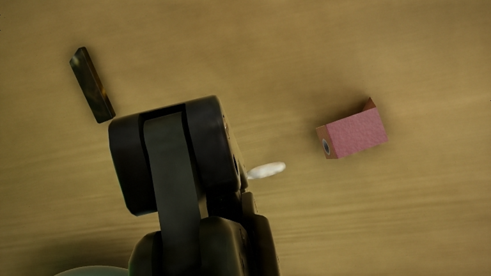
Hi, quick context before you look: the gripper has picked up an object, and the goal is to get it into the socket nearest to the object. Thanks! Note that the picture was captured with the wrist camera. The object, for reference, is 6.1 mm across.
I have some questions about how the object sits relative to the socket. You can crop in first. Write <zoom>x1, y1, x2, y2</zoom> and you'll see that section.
<zoom>210, 90, 370, 250</zoom>
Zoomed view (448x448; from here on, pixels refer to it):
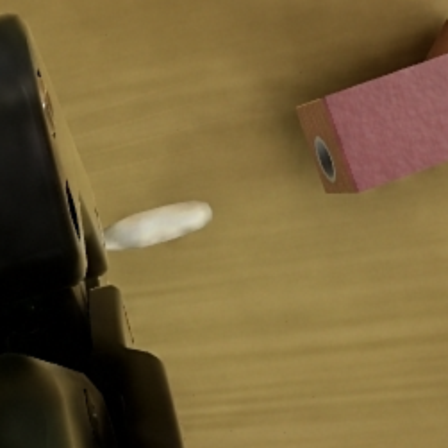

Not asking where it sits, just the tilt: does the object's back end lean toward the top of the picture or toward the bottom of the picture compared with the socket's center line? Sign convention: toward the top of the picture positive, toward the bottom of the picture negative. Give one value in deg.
4

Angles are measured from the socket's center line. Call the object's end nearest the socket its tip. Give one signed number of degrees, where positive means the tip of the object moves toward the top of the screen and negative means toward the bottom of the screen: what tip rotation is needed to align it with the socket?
4

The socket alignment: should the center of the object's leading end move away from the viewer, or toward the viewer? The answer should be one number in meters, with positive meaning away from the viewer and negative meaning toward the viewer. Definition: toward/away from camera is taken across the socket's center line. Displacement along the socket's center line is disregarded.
0.0096

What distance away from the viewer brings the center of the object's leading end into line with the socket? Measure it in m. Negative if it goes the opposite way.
0.0096

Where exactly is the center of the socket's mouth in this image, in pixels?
(325, 159)

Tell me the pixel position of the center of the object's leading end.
(211, 210)

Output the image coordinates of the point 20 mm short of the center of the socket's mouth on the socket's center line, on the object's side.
(228, 193)

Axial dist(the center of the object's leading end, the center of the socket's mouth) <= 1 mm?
no

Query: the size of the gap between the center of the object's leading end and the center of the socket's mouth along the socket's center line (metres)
0.0255

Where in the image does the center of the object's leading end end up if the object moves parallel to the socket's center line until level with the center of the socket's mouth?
(341, 164)

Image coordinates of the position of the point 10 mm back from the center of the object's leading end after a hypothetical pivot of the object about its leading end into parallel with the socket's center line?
(160, 228)
